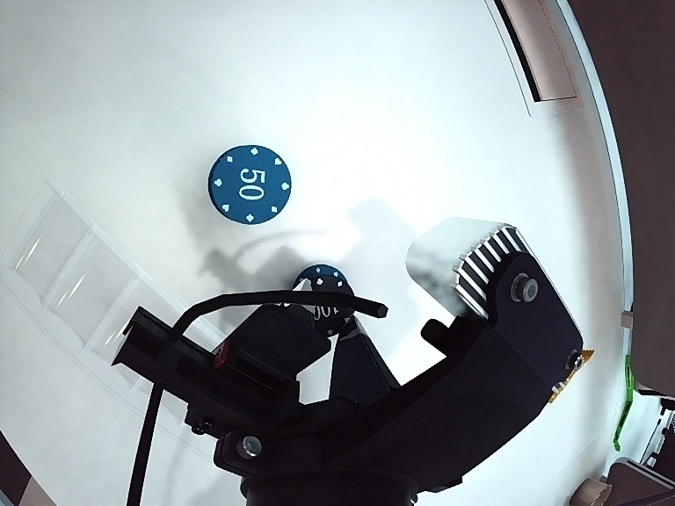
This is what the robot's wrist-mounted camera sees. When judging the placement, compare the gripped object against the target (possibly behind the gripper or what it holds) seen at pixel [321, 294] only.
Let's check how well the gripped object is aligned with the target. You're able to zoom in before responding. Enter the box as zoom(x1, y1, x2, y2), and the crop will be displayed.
zoom(250, 200, 400, 350)
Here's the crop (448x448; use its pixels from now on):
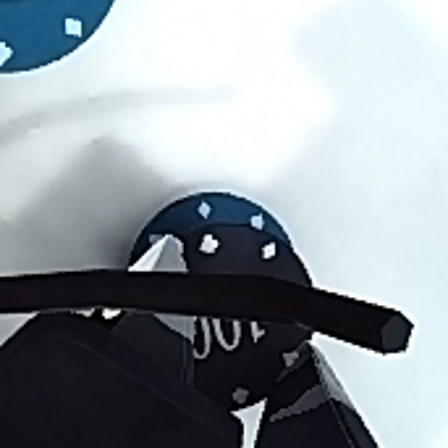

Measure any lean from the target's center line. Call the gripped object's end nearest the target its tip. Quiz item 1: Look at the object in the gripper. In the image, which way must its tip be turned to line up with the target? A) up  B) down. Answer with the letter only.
B

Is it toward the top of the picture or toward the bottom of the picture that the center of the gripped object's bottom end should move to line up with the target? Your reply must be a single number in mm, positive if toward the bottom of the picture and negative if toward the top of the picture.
-2.0

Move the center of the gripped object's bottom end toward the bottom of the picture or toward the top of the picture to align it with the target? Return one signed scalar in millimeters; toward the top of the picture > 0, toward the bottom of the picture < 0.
2.0

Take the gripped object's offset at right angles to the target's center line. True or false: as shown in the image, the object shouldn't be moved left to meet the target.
True

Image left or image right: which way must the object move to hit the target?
Image right
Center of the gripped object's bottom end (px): [220, 317]
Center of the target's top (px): [215, 282]
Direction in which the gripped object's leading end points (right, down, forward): [-0.34, -0.16, 0.93]
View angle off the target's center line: 19°
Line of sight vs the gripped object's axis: 26°
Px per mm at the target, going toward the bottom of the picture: 4.5
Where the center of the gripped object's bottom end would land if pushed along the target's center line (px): [193, 292]
